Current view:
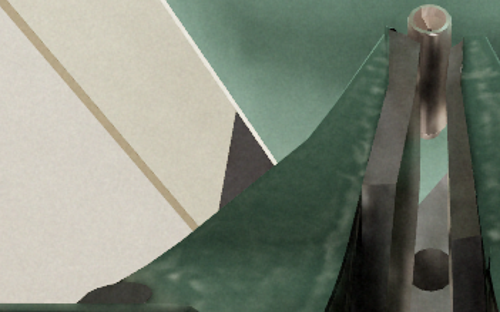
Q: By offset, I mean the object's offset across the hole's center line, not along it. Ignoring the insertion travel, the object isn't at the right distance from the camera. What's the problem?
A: It's too far from the camera.
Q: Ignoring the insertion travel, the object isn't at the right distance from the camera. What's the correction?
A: Bring it closer to the camera.
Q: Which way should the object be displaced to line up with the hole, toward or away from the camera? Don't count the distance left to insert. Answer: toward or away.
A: toward
